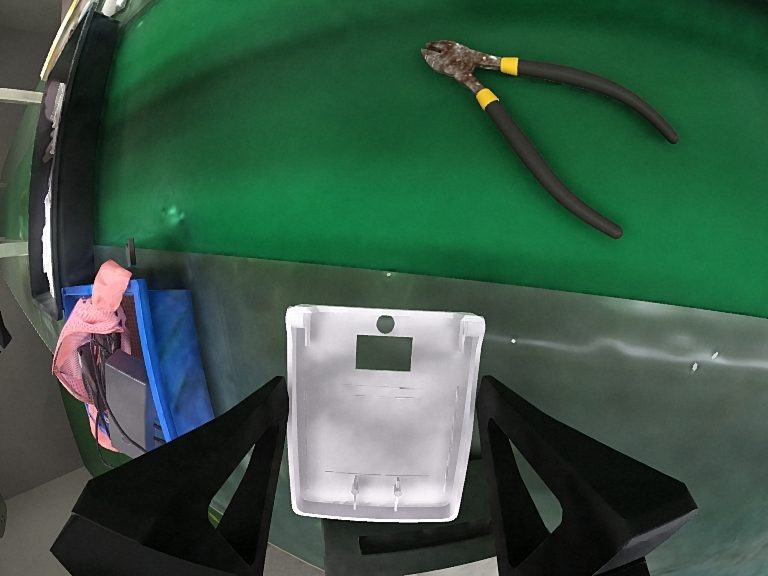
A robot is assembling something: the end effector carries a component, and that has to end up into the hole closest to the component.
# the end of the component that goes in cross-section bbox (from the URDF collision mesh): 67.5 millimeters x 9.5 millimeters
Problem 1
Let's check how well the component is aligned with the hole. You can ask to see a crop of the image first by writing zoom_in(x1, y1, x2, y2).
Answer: zoom_in(110, 146, 540, 576)
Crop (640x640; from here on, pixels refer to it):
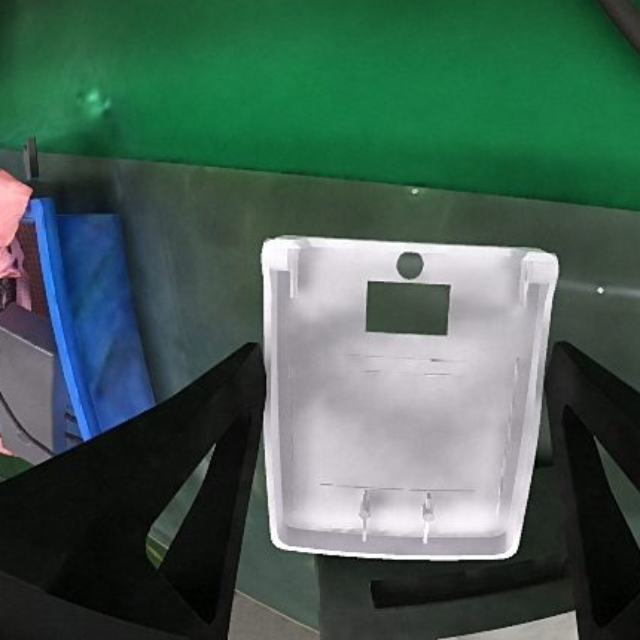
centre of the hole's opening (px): (480, 582)

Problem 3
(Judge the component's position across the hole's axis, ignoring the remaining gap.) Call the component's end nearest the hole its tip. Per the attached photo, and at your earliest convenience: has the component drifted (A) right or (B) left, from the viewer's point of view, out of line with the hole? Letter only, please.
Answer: B
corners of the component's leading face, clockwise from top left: (281, 529), (507, 538), (513, 558), (274, 549)

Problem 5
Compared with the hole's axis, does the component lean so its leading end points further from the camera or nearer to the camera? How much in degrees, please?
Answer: nearer, 6 degrees

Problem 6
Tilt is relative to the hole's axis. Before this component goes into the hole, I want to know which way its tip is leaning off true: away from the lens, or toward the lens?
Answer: Toward the lens
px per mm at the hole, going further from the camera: 2.2
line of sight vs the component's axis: 49 degrees
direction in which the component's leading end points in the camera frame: [-0.05, 1.00, 0.06]

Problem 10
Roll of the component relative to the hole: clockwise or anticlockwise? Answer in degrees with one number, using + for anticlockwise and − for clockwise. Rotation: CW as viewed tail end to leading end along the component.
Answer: -10

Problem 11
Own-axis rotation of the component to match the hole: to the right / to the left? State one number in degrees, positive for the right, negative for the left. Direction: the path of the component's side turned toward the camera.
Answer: 10
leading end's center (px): (394, 549)

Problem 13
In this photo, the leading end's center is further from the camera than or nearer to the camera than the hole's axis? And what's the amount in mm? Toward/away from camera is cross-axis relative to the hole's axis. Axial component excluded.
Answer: nearer, 11.6 mm

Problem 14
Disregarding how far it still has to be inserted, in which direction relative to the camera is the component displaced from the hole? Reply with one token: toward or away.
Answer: toward
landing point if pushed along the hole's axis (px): (391, 598)
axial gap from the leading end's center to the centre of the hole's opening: 24.3 mm

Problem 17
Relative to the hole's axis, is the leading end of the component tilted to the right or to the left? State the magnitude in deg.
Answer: right, 1 degree

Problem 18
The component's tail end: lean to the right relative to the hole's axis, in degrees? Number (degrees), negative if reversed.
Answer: -1
